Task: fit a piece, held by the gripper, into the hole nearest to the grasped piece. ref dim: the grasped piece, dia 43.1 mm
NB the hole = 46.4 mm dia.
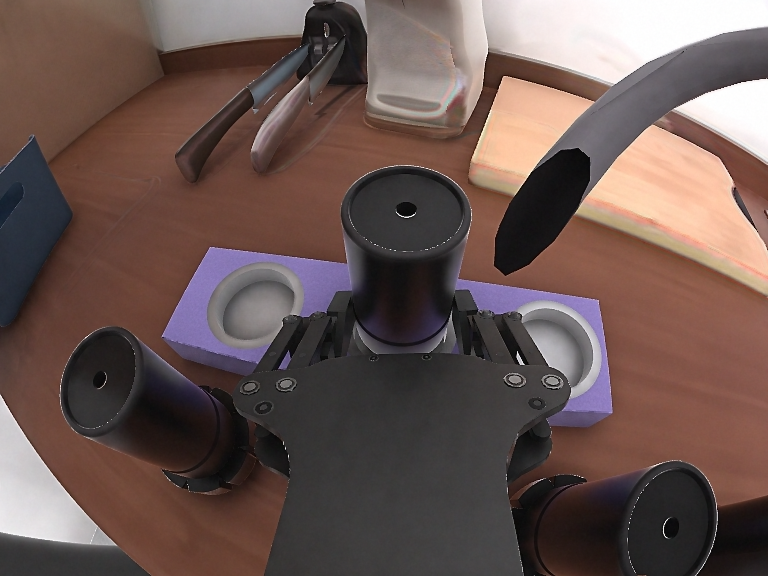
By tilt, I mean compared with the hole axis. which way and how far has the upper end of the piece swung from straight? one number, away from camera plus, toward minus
-4°
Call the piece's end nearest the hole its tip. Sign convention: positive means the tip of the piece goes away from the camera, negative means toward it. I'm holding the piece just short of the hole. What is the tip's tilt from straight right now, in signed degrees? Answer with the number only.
4
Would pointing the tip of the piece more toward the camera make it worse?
No
